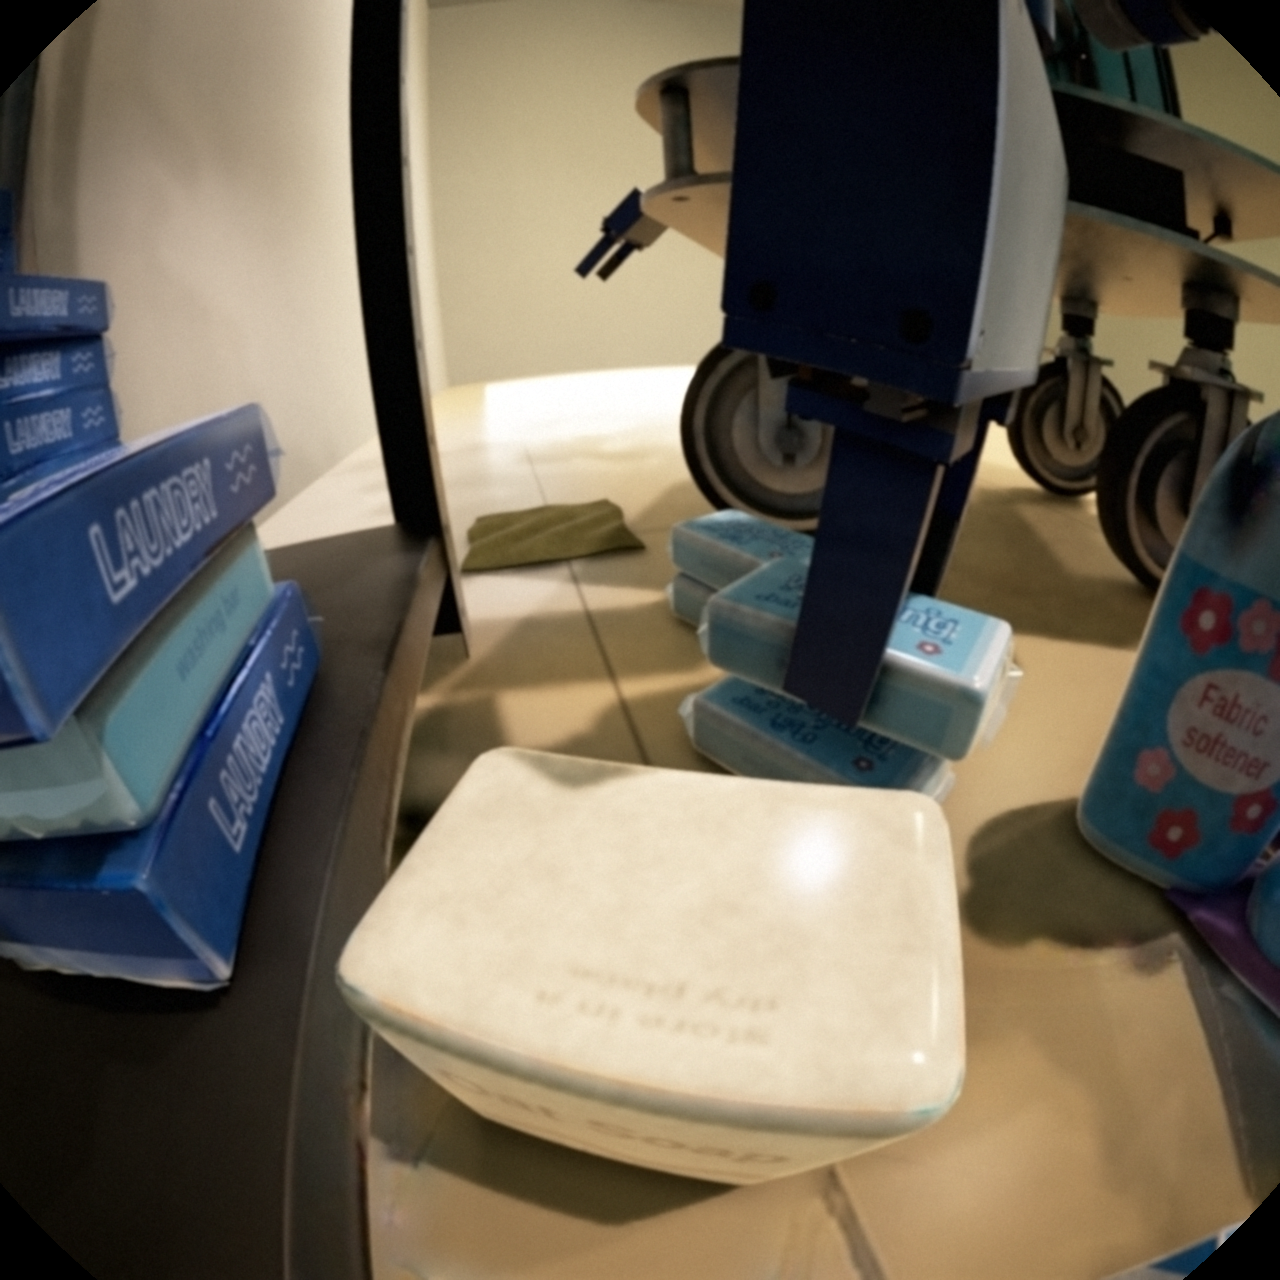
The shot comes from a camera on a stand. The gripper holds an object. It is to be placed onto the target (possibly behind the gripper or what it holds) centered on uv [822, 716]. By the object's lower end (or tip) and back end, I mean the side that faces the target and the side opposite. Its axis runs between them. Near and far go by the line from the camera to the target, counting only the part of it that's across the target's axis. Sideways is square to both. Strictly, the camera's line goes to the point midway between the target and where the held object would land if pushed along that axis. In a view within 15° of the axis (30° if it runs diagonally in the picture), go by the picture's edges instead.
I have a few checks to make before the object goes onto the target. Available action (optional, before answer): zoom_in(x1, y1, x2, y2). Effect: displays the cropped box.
zoom_in(540, 420, 1100, 980)
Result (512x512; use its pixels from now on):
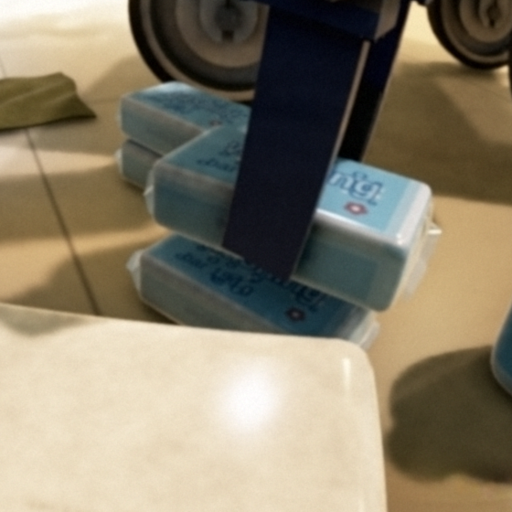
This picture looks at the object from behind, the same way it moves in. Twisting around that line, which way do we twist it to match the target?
Clockwise.
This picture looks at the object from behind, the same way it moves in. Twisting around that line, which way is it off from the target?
Counterclockwise.
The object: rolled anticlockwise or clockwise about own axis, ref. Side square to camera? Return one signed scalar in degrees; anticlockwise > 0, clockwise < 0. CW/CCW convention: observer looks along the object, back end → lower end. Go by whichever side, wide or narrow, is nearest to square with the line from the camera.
-18.8
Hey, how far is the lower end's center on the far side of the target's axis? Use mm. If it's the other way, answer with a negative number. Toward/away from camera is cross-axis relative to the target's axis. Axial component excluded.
-6.7
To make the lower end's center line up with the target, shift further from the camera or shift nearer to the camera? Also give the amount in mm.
6.7 mm further
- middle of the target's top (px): [258, 271]
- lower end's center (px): [286, 237]
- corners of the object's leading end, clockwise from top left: [152, 226], [214, 180], [414, 248], [383, 318]
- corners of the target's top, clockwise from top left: [139, 251], [206, 210], [378, 290], [326, 355]
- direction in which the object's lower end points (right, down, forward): [0.06, 0.87, 0.50]
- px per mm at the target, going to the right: 2.3
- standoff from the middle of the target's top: 22.9 mm
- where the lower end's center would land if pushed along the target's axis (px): [278, 284]
